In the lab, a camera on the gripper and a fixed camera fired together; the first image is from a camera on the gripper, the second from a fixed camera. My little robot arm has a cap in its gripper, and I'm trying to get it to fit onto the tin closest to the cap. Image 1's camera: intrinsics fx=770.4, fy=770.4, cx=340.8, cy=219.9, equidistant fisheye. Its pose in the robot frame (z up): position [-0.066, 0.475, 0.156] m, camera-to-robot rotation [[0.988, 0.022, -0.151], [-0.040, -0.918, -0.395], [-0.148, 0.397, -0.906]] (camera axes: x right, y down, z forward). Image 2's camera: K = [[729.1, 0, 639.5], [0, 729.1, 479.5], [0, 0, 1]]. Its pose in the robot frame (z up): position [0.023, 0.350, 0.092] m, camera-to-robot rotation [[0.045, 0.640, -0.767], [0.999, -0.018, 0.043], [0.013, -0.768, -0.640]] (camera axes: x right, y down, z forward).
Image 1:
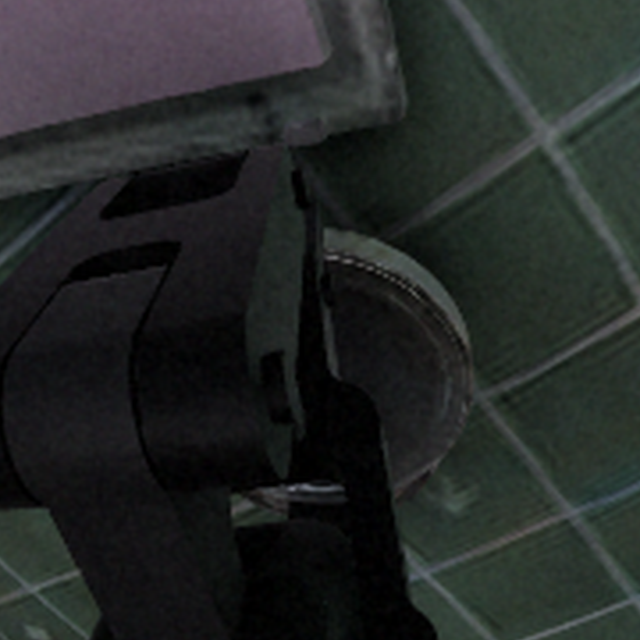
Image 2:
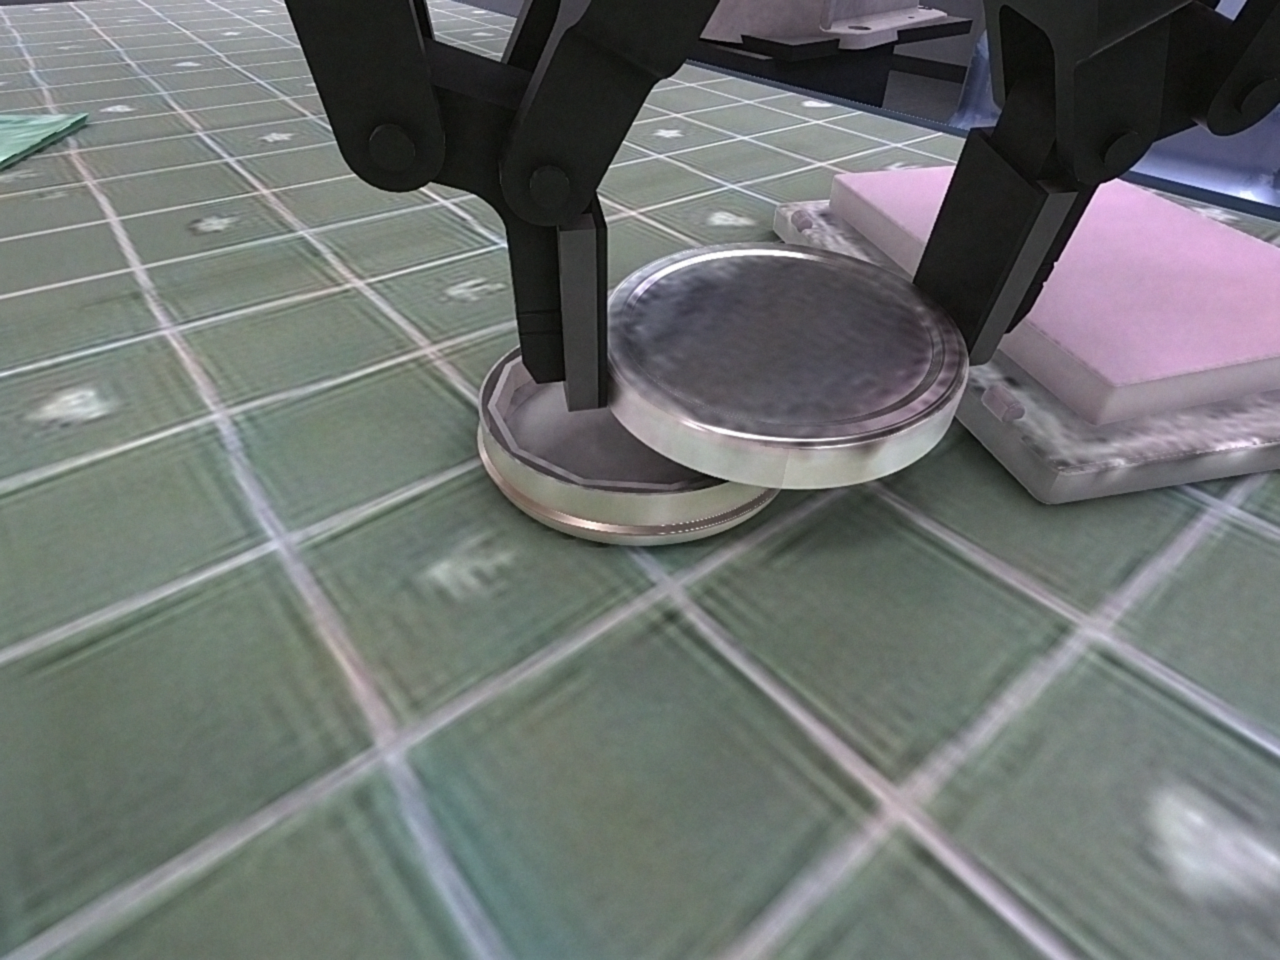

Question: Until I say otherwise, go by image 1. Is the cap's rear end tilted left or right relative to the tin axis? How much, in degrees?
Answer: 4 deg right
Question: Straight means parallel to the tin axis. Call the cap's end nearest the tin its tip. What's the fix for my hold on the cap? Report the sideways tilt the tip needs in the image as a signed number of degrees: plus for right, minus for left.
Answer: 4°
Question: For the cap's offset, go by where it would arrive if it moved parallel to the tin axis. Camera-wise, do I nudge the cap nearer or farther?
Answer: farther
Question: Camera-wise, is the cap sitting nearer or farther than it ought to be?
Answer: nearer
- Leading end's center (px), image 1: (316, 367)
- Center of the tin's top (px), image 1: (310, 431)
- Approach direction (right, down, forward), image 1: [0.15, -0.40, 0.91]
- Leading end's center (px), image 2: (772, 365)
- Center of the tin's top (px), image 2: (640, 390)
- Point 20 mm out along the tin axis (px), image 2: (642, 297)
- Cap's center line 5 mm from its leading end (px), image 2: (775, 343)
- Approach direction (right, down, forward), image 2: [-0.01, 0.77, 0.64]
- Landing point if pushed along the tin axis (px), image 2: (766, 400)
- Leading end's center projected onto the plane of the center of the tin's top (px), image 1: (322, 347)
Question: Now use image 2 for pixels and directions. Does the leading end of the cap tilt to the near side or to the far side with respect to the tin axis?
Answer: Far side
